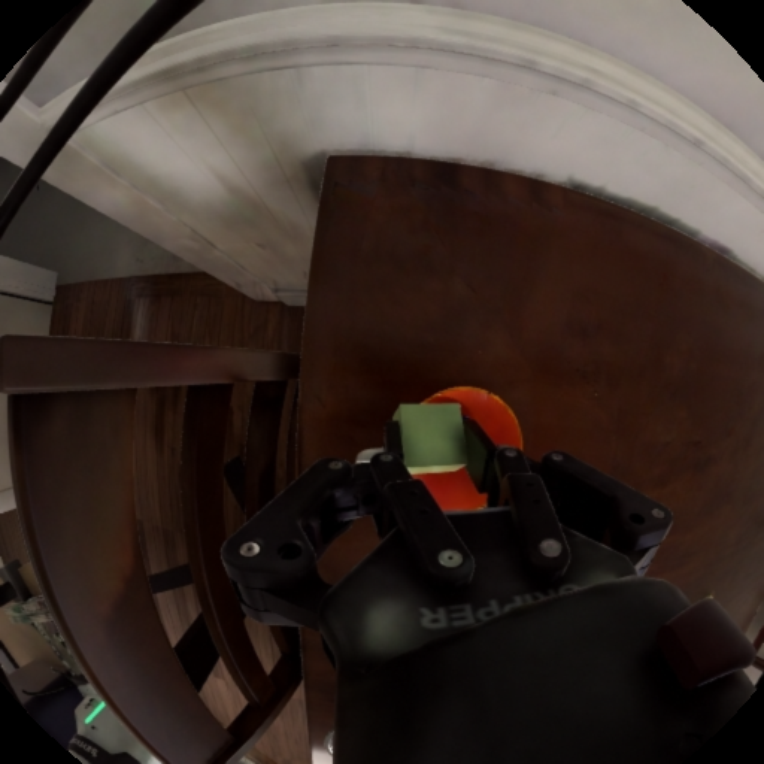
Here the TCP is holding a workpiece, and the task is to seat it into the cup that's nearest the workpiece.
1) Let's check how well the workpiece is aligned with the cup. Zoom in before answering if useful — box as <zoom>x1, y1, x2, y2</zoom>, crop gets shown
<zoom>230, 260, 590, 620</zoom>
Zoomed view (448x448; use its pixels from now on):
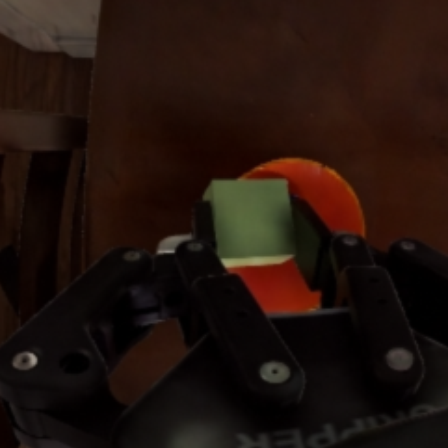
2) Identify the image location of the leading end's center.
(241, 230)
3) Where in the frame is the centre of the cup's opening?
(289, 240)
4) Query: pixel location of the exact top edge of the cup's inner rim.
(291, 161)
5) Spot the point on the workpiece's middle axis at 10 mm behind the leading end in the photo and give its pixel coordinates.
(248, 223)
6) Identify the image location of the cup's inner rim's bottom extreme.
(285, 313)
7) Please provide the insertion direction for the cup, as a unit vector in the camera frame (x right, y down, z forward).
[0.01, -0.02, 1.00]
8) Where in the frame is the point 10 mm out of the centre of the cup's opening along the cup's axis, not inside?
(294, 245)
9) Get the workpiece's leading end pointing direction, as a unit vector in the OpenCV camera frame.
[-0.16, 0.43, 0.89]
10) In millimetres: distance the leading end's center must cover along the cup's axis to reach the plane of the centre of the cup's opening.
Can't tell exactly from this far: about 0 to 20 mm. A closer look would help.
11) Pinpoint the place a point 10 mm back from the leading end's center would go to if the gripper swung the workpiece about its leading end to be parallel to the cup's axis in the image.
(244, 235)
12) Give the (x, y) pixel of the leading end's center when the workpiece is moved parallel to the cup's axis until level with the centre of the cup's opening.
(238, 224)
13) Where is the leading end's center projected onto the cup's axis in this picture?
(295, 246)
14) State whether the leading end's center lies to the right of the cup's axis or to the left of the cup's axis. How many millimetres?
24 mm left
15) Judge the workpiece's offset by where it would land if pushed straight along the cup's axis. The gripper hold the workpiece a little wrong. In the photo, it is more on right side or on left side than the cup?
Left side
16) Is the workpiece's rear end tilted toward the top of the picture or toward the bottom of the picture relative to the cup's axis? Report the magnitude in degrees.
26° up
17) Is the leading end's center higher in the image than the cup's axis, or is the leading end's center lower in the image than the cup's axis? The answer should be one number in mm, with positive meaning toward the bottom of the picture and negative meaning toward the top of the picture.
-8
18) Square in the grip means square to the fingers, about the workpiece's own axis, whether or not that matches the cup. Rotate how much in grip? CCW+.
-4°
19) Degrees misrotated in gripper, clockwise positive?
-4°
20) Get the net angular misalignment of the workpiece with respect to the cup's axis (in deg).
28
